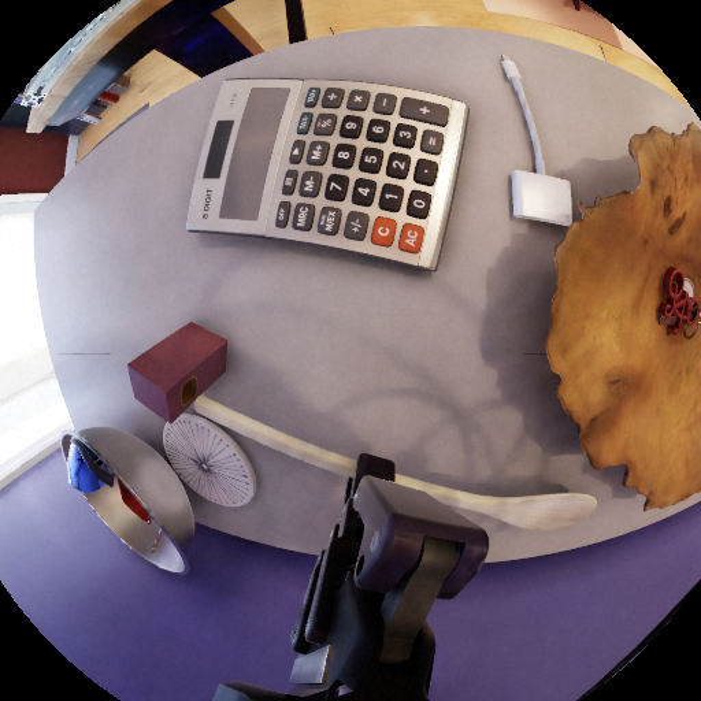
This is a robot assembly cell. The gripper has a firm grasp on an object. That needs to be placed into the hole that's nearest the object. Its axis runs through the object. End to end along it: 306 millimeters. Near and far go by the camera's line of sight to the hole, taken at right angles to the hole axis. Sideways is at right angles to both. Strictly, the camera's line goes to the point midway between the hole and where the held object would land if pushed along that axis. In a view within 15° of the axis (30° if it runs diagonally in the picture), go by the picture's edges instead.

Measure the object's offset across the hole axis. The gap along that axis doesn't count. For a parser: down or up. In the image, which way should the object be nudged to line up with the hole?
up

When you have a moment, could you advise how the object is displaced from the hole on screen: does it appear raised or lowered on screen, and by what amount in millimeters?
Lowered, 3.5 mm

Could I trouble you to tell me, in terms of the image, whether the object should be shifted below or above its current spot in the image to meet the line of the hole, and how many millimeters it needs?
Above, 3.5 mm

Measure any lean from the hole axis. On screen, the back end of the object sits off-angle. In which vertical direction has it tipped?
Up

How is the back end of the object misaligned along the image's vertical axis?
Tilted up

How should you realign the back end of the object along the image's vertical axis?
Tilt it down

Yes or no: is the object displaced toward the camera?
No

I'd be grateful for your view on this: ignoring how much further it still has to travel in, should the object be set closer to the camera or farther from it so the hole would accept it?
closer

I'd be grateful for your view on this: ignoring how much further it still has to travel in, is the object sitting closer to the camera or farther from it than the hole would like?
farther
